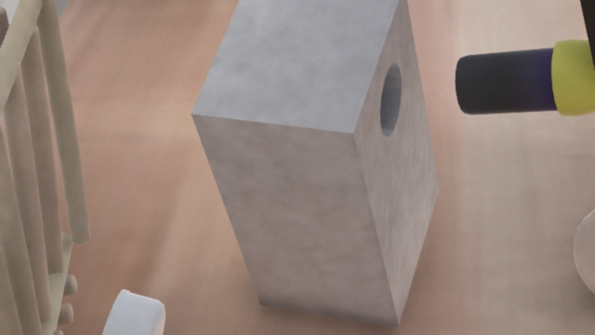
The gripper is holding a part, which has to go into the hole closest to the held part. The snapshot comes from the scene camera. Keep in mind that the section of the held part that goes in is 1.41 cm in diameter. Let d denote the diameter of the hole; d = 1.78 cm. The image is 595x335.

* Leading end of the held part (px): (464, 85)
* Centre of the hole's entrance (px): (391, 100)
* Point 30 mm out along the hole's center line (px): (515, 114)
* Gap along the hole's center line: 17.7 mm
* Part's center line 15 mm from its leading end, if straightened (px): (528, 92)
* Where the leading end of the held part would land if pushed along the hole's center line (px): (390, 77)
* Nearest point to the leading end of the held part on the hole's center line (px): (464, 108)

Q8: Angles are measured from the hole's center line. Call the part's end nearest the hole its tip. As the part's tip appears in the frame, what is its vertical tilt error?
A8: Tip tilted down

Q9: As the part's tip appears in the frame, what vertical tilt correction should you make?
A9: Tip tilted up

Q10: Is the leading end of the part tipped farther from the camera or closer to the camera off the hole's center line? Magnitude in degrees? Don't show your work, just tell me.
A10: 6° farther

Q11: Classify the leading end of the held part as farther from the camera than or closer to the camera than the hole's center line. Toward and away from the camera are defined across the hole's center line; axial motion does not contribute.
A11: Closer

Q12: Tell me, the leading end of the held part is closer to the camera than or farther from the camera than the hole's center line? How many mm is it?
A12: 3.1 mm closer
